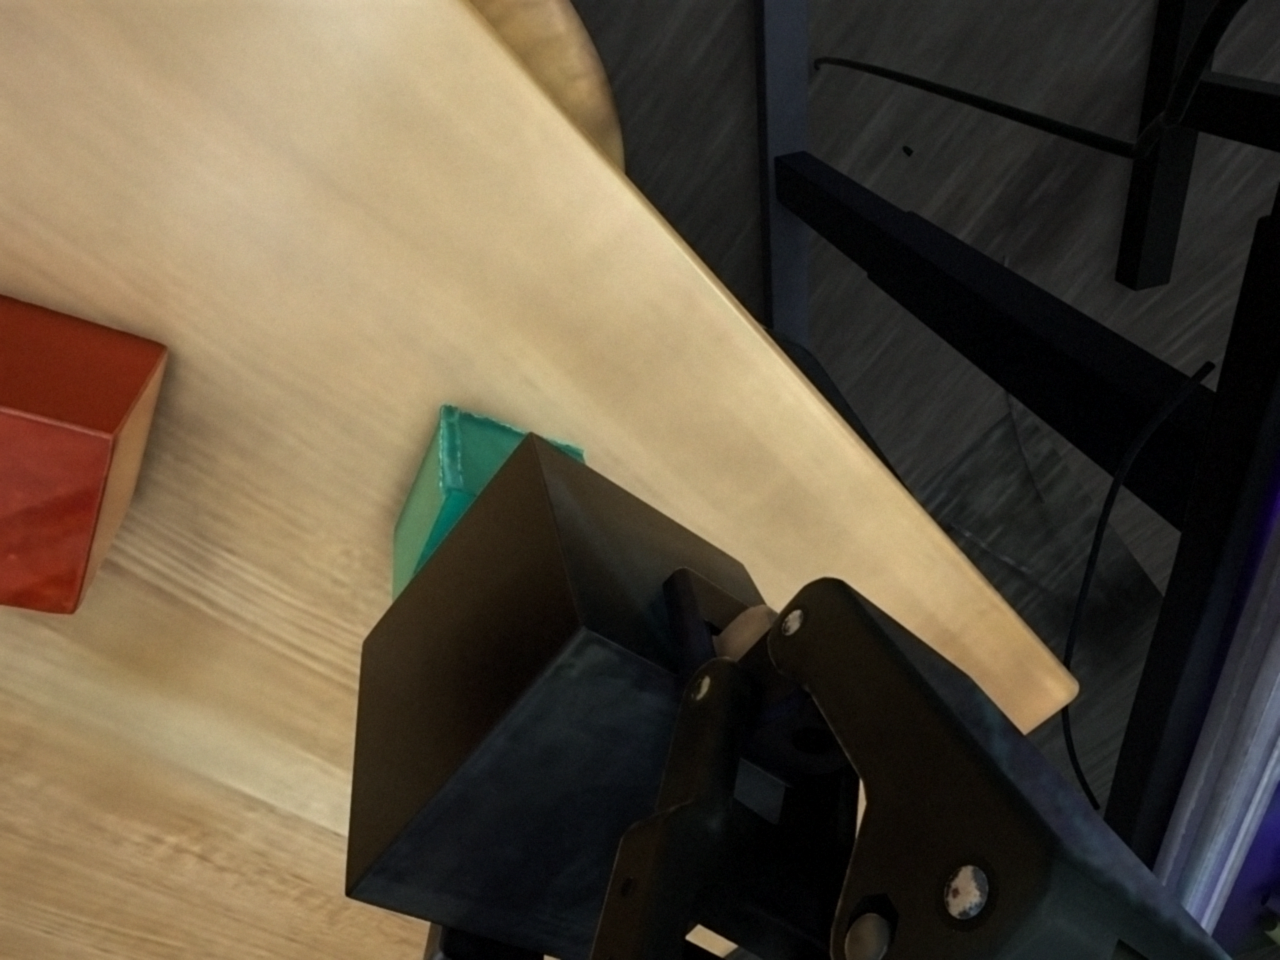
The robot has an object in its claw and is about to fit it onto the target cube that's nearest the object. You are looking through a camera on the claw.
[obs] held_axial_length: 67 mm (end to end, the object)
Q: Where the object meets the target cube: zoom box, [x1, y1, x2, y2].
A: [280, 310, 930, 960]
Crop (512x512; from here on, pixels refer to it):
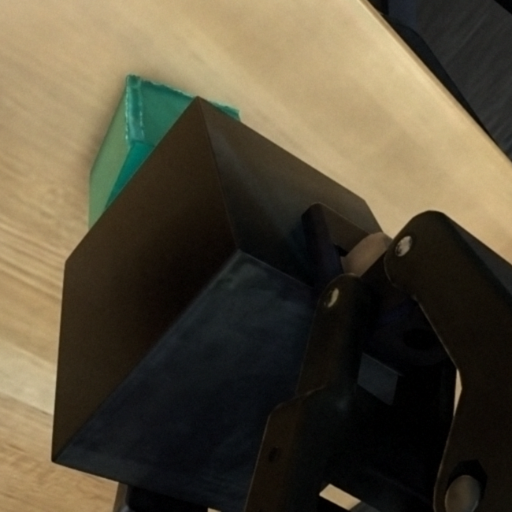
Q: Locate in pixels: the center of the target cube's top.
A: (172, 212)
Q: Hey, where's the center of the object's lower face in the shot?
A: (219, 229)
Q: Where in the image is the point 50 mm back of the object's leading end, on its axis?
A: (248, 352)
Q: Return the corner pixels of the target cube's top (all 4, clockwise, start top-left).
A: (130, 138), (262, 176), (209, 275), (82, 248)
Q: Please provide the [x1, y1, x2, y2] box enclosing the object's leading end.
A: [63, 93, 366, 338]
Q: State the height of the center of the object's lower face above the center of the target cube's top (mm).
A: 20.7 mm
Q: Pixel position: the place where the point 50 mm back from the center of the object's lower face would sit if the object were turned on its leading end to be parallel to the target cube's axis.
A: (249, 355)
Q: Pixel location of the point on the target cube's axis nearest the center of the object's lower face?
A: (178, 252)
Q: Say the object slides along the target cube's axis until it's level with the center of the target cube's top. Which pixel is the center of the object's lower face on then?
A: (210, 190)
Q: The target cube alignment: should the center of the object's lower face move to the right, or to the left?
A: Left
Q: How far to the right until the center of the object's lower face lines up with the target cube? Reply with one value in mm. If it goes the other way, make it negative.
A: -13.5
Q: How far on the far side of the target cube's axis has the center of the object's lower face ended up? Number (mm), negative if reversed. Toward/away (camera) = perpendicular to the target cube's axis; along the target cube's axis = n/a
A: -5.5
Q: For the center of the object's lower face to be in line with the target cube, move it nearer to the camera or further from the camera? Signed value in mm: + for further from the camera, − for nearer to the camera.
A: 5.5
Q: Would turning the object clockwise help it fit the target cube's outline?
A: No.
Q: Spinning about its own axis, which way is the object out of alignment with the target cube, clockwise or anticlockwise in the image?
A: It's out clockwise.
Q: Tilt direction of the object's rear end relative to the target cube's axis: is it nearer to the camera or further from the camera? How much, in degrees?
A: Nearer, 1 deg
